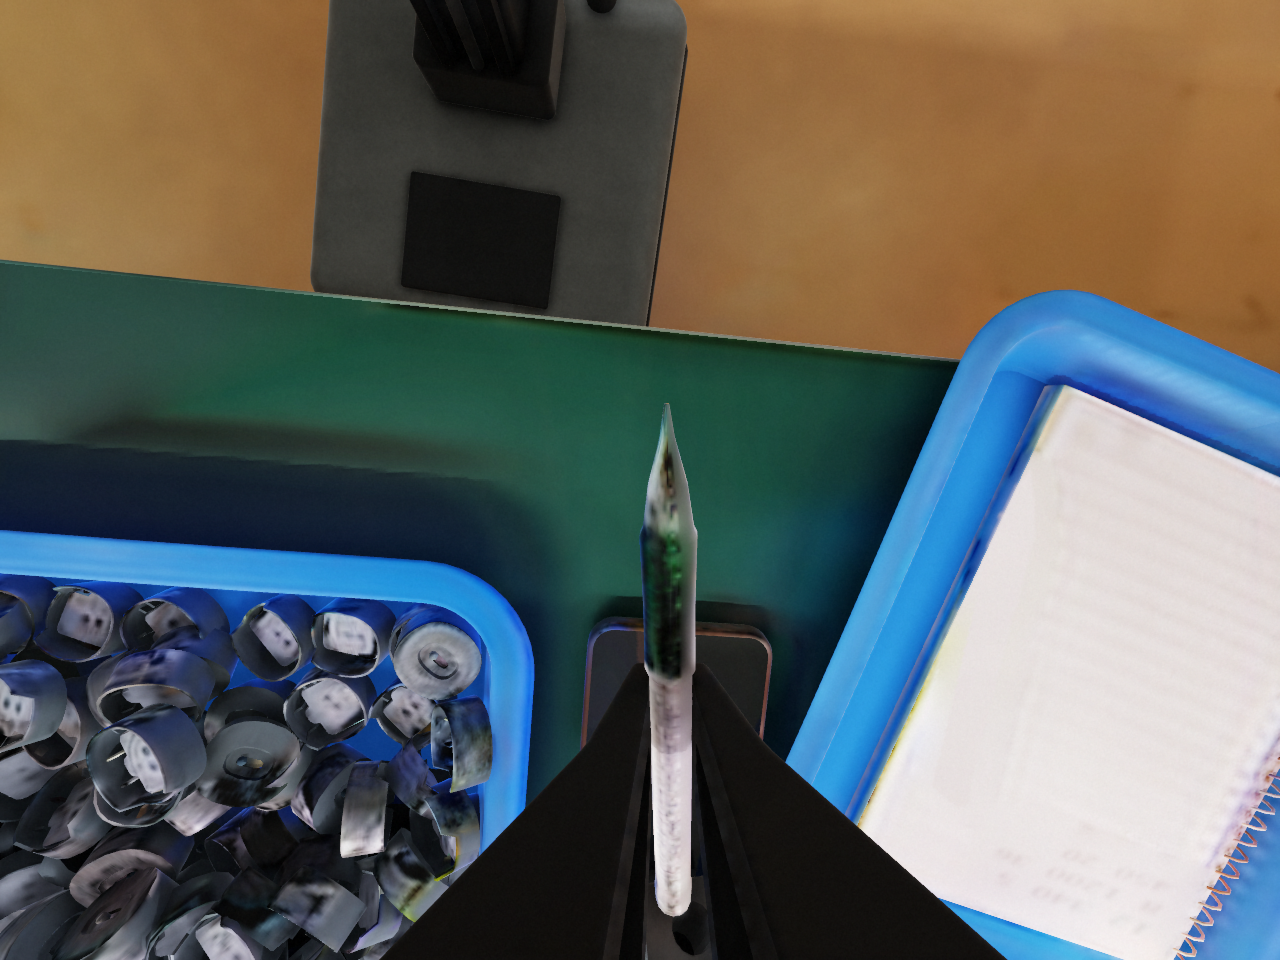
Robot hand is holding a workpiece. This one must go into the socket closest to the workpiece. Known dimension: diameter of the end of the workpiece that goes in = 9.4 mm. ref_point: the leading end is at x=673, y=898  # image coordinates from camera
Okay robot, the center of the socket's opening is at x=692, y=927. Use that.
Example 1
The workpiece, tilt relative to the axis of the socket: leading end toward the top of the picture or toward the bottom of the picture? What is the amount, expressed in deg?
12° down
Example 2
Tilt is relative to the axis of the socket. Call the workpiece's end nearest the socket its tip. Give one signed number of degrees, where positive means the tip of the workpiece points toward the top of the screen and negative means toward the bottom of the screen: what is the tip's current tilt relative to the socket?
-12
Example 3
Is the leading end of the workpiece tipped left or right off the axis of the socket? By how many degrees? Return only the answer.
7° right
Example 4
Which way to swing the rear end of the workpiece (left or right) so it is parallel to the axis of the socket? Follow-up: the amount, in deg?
7° right
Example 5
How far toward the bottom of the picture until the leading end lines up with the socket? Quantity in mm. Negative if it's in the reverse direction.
4
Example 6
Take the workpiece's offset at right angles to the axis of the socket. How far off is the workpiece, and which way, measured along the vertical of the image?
4 mm toward the top
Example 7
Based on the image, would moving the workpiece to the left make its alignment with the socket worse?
Yes
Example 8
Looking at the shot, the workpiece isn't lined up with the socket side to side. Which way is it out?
Left
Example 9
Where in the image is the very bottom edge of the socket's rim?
x=694, y=955
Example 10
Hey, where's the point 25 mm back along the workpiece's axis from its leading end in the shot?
x=672, y=840
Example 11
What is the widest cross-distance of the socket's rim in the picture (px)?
54
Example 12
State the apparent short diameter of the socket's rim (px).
41
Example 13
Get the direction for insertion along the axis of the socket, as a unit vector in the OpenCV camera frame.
[-0.09, 0.78, 0.62]
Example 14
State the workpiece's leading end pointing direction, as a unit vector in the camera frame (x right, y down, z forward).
[0.03, 0.90, 0.44]
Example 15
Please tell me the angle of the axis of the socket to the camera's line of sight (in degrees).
15
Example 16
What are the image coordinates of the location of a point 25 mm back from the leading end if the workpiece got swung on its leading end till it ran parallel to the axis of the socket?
x=687, y=867
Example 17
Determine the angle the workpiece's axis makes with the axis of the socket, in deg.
14
